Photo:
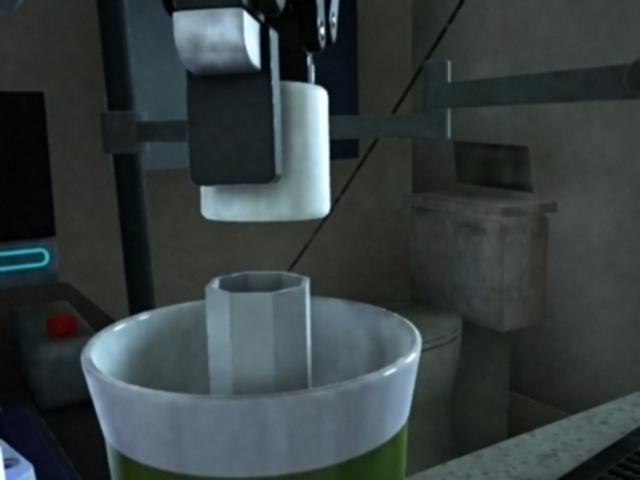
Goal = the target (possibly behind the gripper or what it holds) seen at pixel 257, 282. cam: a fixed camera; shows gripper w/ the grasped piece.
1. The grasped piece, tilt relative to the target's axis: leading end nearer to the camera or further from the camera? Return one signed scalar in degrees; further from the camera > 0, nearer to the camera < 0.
-4
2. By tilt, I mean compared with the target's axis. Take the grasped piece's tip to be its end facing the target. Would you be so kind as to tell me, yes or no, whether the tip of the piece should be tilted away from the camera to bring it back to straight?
Yes
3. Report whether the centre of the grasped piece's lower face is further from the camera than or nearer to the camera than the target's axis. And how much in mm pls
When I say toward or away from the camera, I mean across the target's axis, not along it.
nearer, 0.9 mm
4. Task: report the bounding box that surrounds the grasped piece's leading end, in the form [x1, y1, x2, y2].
[202, 213, 328, 221]
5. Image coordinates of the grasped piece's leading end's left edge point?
(201, 218)
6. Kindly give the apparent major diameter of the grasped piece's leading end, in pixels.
127 px
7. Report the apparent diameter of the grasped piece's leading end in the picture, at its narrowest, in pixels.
8 px
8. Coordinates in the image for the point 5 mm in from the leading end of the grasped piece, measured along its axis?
(265, 198)
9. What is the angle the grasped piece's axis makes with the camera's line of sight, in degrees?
86 degrees
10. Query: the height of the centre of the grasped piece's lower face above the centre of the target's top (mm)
17.8 mm
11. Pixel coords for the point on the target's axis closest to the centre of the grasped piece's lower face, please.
(255, 217)
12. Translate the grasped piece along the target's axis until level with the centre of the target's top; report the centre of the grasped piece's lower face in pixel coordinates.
(268, 282)
